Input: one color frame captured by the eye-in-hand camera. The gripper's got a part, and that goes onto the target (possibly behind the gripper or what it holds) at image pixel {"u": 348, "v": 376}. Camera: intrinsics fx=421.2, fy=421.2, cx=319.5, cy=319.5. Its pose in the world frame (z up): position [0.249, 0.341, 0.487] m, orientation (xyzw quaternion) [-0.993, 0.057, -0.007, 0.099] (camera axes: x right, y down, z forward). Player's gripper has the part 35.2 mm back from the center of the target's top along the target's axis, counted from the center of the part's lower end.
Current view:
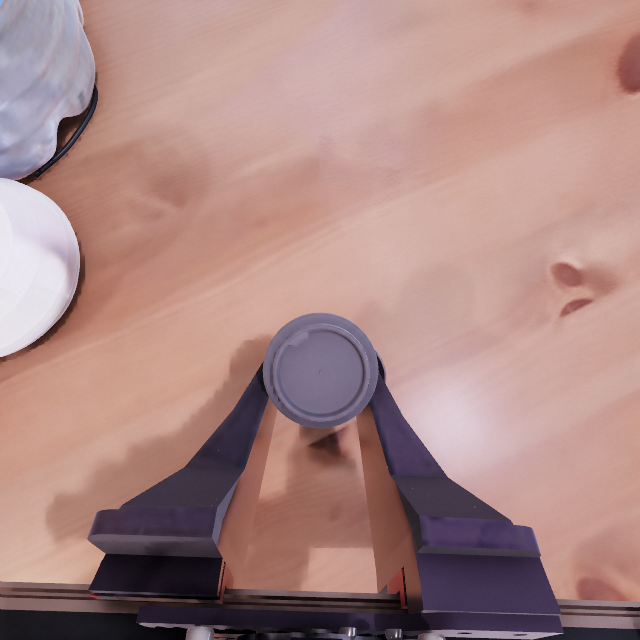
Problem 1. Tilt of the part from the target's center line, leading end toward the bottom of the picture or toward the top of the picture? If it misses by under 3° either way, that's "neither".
Up

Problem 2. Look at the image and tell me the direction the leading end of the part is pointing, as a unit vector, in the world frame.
[0.00, 0.23, -0.97]

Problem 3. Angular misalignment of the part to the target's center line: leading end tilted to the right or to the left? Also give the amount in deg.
Left, 1°

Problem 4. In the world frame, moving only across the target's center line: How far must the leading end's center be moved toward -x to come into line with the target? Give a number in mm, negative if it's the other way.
-11.2

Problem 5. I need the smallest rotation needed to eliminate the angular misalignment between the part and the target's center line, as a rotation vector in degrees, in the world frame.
[-13, 0, 0]
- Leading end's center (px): [320, 369]
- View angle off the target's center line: 5°
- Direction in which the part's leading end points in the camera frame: [-0.03, -0.03, 1.00]
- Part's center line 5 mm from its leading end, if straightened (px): [320, 368]
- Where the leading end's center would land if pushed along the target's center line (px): [320, 376]
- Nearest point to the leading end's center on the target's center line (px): [355, 369]
